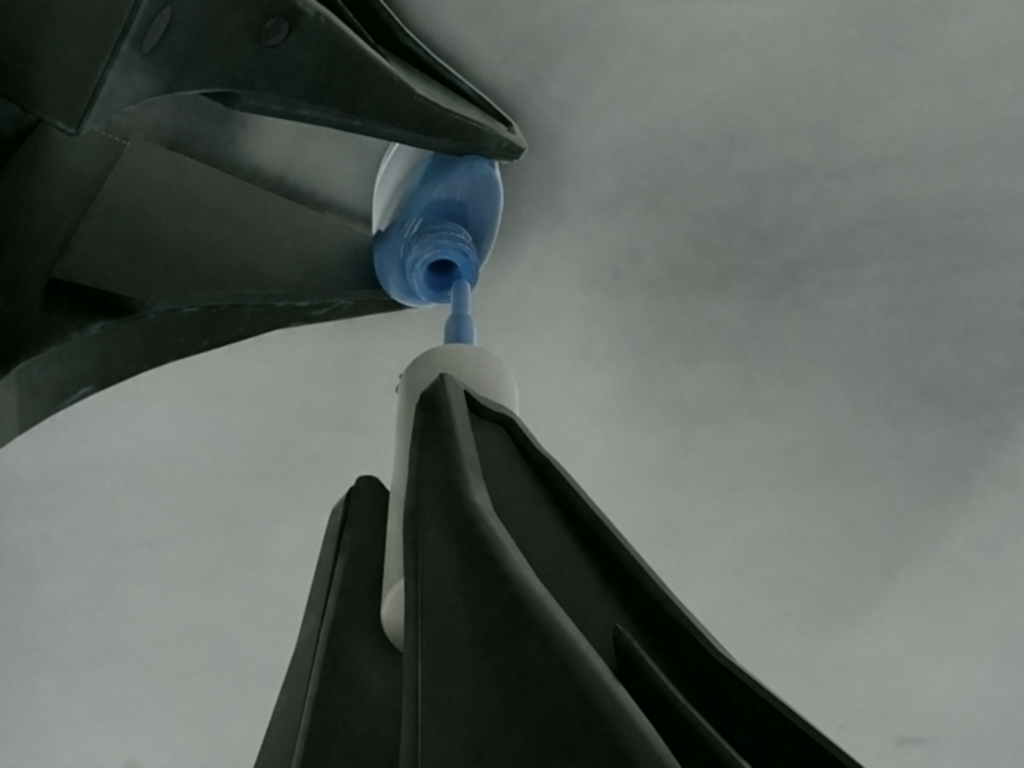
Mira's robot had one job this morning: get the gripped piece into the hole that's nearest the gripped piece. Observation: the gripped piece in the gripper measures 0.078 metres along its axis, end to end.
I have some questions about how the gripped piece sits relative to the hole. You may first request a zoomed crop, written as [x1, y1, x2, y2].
[360, 190, 530, 360]
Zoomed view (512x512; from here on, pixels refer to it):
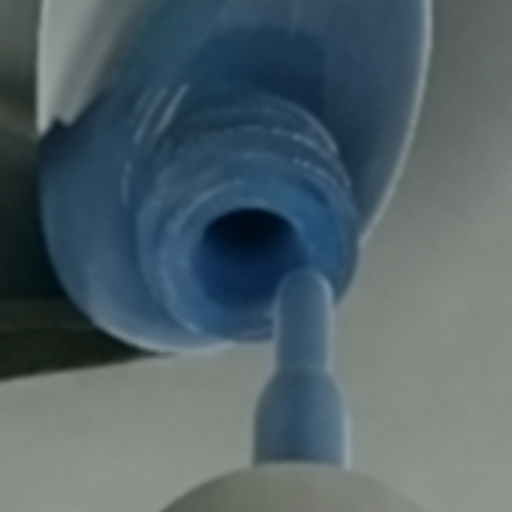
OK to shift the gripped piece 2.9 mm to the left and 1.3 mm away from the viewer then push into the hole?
Not yet. Swing the gripped piece's rear end 4° to the right, pivoting on its leading end. Then make that move, and push it straight in.
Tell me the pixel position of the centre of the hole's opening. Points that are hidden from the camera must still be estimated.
(250, 260)
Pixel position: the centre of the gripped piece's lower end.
(304, 279)
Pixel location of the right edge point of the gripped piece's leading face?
(329, 278)
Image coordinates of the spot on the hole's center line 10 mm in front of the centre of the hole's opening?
(257, 341)
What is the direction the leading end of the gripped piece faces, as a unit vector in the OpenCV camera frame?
[-0.03, -0.53, 0.85]
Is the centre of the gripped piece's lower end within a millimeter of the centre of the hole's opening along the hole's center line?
no
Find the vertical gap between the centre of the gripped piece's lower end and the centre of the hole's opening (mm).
5.9 mm
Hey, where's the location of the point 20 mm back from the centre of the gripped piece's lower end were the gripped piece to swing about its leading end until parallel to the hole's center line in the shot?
(325, 456)
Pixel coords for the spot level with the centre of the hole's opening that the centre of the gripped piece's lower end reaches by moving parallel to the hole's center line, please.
(299, 234)
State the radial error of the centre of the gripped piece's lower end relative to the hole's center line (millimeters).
3.2 mm
